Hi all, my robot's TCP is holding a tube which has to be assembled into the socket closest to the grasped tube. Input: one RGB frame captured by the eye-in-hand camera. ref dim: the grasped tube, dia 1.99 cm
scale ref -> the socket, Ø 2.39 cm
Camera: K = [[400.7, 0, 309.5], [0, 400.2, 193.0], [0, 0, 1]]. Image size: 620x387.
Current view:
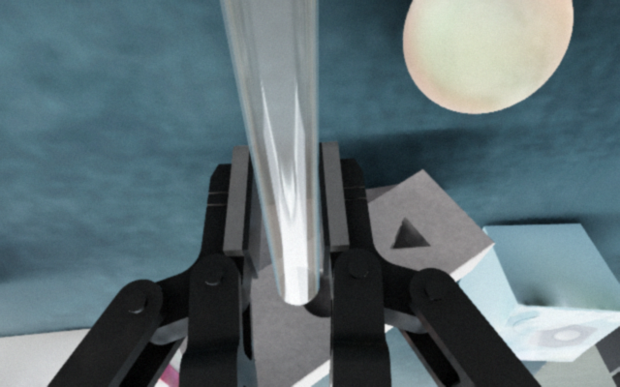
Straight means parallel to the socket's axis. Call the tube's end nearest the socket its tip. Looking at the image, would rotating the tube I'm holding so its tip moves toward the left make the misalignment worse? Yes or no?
Yes

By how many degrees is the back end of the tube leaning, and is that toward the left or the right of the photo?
4.0°, toward the right.

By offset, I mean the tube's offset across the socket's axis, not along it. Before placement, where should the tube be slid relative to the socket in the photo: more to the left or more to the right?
It should be slid more to the right.

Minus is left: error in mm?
-11.6 mm

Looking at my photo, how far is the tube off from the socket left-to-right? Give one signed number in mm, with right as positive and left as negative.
-11.6 mm

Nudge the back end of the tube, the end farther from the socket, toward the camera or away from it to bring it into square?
Toward the camera

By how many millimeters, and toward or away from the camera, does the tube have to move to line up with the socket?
3.8 mm toward the camera.

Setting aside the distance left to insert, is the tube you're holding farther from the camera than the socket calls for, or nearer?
Farther
